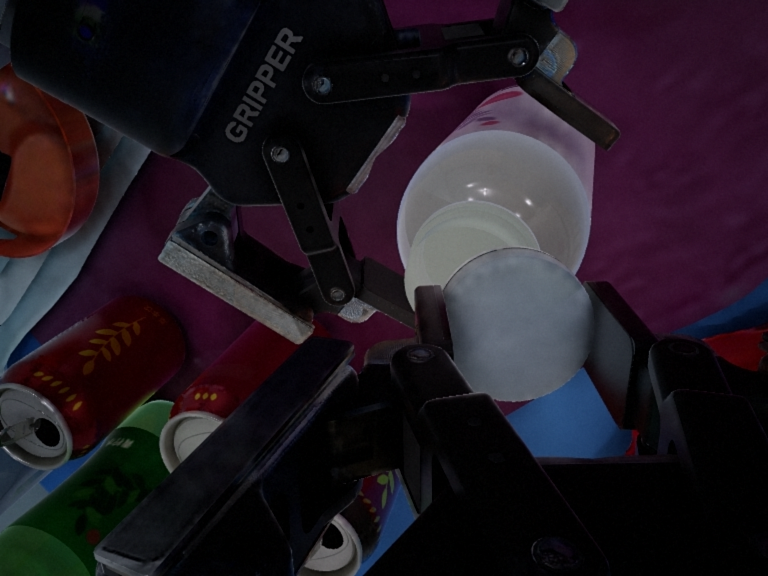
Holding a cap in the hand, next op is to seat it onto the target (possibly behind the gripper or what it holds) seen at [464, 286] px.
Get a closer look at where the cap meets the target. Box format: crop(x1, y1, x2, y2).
crop(340, 110, 750, 520)
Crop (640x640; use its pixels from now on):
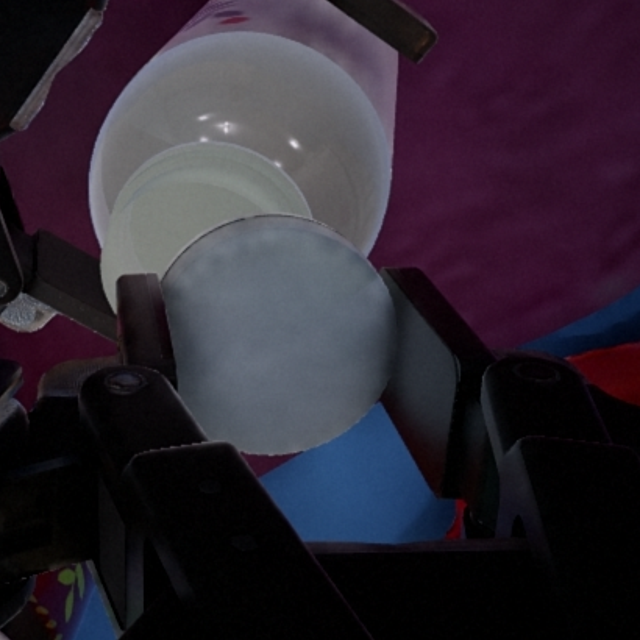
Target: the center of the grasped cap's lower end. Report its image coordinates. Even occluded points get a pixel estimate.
[264, 323]
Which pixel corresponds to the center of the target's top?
[194, 275]
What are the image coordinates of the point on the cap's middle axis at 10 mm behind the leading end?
[274, 344]
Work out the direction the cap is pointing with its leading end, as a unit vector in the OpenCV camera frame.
[0.04, -0.30, 0.95]
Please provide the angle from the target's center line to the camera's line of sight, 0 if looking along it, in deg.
26°
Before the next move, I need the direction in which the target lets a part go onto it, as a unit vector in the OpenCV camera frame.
[0.28, -0.40, 0.87]
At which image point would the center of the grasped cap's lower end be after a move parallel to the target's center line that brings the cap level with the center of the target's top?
[270, 300]
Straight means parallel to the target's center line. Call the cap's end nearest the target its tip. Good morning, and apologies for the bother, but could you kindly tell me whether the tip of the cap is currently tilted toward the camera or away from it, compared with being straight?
Away
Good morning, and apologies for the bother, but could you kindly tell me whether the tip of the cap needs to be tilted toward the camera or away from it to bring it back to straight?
Toward
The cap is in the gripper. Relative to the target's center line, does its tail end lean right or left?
Right
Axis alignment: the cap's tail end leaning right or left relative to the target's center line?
Right
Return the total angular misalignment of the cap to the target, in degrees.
16°
